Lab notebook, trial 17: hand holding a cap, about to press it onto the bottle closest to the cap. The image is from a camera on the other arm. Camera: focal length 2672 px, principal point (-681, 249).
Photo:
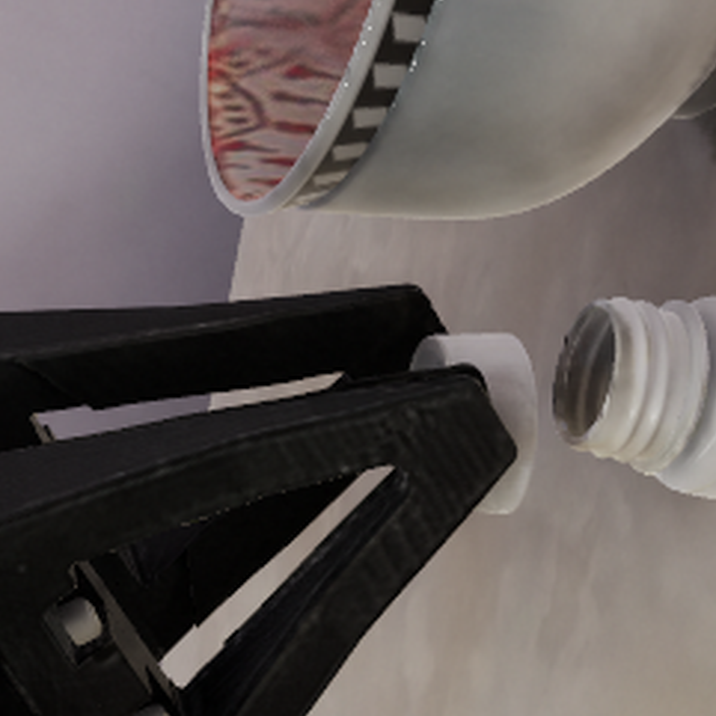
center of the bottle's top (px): (584, 373)
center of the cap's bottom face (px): (508, 423)
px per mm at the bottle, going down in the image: 6.9
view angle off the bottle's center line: 69 degrees
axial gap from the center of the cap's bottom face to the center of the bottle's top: 9 mm
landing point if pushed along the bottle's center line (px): (573, 436)
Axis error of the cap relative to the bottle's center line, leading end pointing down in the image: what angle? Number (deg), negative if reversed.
-9
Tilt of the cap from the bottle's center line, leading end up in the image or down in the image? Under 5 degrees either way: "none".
up
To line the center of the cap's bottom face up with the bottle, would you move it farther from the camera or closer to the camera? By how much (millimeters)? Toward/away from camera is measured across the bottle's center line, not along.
farther, 1 mm
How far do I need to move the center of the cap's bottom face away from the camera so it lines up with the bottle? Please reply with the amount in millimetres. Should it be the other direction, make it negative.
1
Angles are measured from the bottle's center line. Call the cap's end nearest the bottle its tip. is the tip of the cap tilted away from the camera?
no
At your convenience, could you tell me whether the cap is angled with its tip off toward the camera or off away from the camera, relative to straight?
Toward
